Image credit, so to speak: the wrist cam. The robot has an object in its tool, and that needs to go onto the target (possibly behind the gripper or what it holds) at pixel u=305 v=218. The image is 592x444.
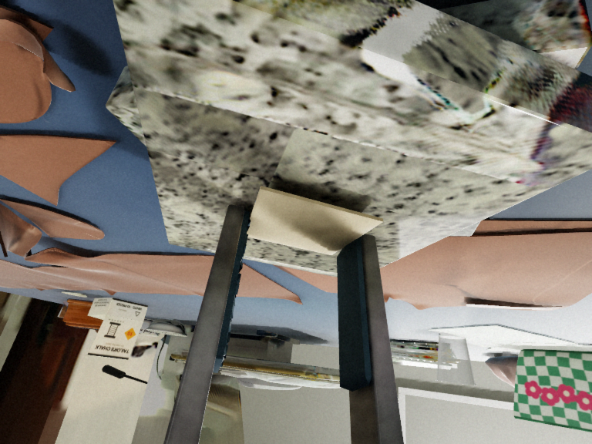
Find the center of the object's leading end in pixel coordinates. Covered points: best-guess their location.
(304, 222)
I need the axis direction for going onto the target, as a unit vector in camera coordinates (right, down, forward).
[0.12, -0.91, 0.40]
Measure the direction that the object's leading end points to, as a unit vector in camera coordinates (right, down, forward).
[0.13, -0.93, 0.35]
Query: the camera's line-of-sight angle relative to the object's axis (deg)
69°
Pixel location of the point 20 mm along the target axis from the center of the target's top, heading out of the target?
(299, 267)
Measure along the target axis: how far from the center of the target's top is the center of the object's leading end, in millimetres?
2 mm
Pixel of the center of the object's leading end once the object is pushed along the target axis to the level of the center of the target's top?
(305, 217)
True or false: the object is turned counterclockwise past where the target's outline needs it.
True
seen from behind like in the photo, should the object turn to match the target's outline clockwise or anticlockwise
clockwise
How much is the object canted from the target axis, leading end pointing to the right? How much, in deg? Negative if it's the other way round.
1
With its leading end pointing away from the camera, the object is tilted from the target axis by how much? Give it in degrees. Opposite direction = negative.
-3
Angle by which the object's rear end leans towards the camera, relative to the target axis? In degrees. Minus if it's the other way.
-3
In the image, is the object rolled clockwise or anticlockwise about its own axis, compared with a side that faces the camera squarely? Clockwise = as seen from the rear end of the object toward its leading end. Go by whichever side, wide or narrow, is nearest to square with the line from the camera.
clockwise
